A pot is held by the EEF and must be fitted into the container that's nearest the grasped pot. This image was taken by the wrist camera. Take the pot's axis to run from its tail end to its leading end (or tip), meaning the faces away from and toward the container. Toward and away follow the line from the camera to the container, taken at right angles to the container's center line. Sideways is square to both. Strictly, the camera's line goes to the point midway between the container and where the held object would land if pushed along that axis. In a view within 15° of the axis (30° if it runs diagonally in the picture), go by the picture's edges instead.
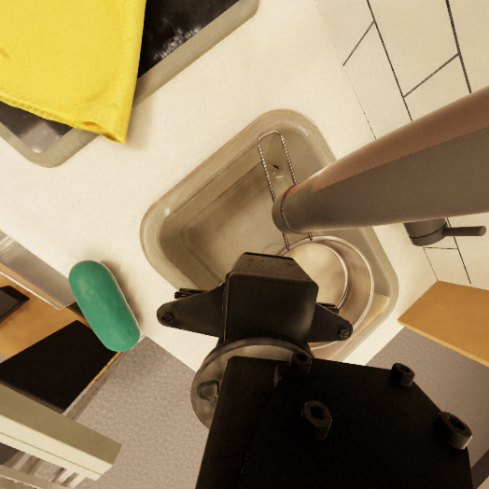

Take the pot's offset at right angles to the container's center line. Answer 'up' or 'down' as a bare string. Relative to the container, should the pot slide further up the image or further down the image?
up
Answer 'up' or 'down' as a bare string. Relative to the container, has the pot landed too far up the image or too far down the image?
down
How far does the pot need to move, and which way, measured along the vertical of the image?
9 mm toward the top
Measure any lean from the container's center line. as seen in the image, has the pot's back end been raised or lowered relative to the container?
it's been lowered.
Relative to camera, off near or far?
Far
